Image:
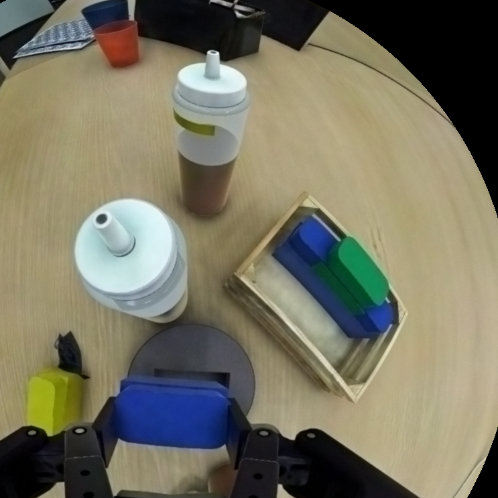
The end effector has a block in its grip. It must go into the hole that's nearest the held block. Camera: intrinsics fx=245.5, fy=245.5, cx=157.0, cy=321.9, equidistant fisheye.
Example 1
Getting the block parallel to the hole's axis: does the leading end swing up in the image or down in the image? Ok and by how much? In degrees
up, 5°
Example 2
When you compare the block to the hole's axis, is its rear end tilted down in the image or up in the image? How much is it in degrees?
up, 5°
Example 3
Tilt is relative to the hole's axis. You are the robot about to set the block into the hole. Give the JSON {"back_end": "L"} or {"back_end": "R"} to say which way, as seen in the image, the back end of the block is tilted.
{"back_end": "R"}
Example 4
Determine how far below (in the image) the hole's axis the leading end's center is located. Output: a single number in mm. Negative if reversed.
0
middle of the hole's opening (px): (191, 389)
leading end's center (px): (172, 399)
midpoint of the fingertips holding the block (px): (172, 412)
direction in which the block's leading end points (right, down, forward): [0.05, 0.13, 0.99]
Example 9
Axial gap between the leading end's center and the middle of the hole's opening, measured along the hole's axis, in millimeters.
Hard to tell when looking along the axis: roughly 24 to 46 mm. A look from the side would settle it.
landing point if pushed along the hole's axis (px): (174, 389)
